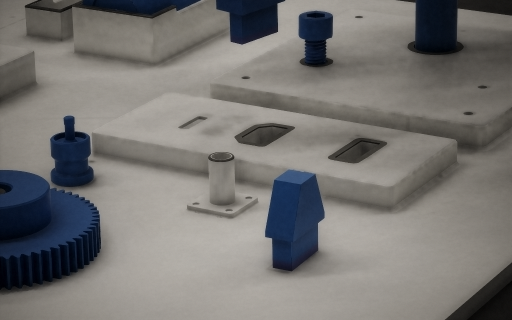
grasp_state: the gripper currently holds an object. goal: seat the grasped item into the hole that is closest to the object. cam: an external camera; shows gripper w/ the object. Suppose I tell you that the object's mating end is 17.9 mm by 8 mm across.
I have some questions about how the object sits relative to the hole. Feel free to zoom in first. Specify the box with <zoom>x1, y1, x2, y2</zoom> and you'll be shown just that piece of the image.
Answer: <zoom>110, 0, 320, 210</zoom>
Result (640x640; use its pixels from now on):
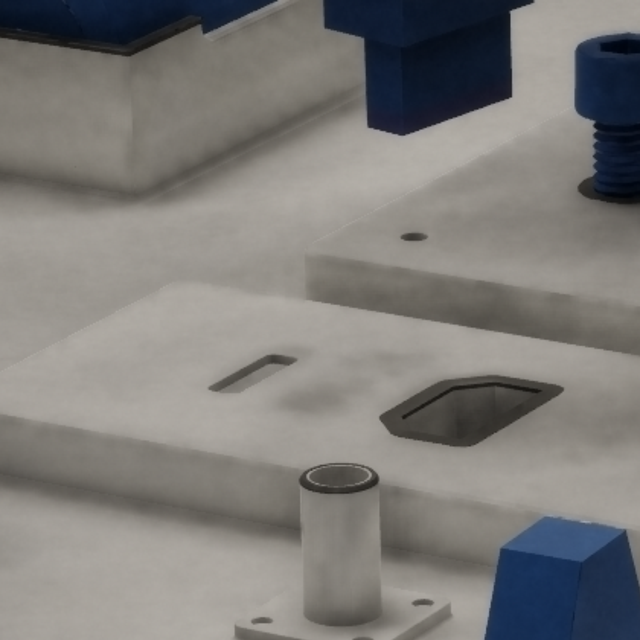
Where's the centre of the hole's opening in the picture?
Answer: [464, 408]
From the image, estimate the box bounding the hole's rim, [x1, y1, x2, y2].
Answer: [402, 383, 535, 438]
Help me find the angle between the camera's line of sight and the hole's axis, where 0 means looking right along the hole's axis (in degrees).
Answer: 71°
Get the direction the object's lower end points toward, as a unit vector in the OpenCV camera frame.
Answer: [0.02, 0.93, 0.37]
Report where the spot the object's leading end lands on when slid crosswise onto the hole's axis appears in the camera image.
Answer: [458, 118]
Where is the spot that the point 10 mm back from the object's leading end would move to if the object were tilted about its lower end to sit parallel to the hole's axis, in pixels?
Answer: [430, 23]
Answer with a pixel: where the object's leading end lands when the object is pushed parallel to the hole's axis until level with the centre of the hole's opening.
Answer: [438, 398]
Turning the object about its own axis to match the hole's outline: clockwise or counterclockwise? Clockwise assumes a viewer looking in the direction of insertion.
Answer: Counterclockwise
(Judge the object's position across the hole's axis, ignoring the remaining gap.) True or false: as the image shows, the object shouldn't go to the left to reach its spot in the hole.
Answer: True
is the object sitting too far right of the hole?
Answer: no
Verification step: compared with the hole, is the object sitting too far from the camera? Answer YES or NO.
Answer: YES
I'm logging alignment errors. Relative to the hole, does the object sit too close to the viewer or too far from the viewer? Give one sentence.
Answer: It sits too far from the viewer.
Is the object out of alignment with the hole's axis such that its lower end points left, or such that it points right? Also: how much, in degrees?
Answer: 0°
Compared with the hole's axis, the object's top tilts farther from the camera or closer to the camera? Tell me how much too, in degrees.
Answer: Closer, 1°
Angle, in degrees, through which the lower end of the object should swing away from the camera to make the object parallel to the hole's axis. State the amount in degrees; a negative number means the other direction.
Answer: -1
